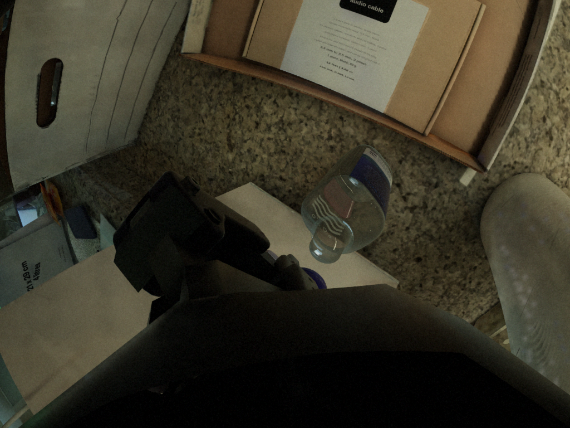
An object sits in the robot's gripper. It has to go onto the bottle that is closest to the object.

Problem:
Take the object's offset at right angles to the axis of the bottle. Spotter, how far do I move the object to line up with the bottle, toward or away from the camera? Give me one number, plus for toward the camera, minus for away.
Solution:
+4 mm
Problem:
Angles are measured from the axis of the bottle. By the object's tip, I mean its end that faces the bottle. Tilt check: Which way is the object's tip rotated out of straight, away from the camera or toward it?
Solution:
The tip is rotated 12° away from the camera.
